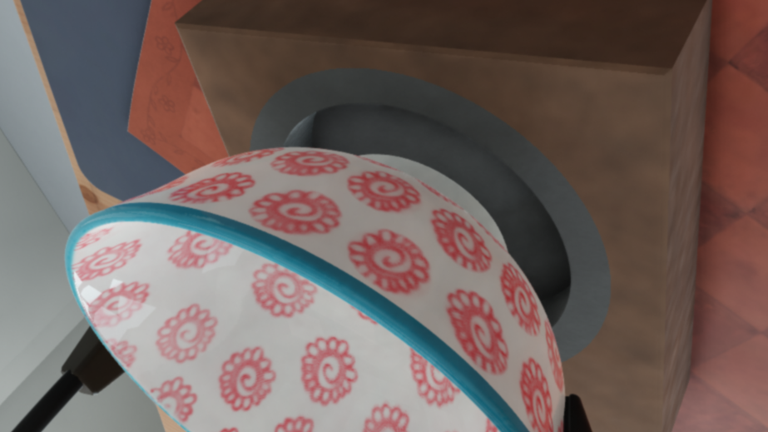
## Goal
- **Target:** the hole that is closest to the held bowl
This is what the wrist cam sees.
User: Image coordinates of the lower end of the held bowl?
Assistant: (416, 229)
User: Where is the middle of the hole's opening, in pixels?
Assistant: (413, 237)
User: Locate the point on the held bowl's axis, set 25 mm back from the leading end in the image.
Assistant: (367, 303)
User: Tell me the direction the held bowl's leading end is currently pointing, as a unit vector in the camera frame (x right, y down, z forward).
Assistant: [0.49, -0.68, 0.54]
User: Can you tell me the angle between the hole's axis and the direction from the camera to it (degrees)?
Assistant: 54°
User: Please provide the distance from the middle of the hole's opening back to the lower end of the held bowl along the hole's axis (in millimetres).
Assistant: 4.2 mm
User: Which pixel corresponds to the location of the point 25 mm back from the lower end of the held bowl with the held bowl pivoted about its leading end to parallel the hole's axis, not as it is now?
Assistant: (366, 299)
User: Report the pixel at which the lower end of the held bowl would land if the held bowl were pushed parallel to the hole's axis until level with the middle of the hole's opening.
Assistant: (423, 218)
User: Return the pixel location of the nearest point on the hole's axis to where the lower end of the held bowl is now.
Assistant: (406, 248)
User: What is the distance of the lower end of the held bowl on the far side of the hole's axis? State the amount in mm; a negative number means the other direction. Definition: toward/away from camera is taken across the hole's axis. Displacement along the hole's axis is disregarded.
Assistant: -9.1
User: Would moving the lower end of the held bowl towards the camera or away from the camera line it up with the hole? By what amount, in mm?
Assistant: away, 9.1 mm
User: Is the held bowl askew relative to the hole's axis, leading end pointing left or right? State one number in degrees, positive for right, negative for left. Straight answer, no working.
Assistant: -1
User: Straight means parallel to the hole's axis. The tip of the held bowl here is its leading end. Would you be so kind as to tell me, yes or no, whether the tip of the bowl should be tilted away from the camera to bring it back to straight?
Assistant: Yes
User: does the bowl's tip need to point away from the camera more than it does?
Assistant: yes
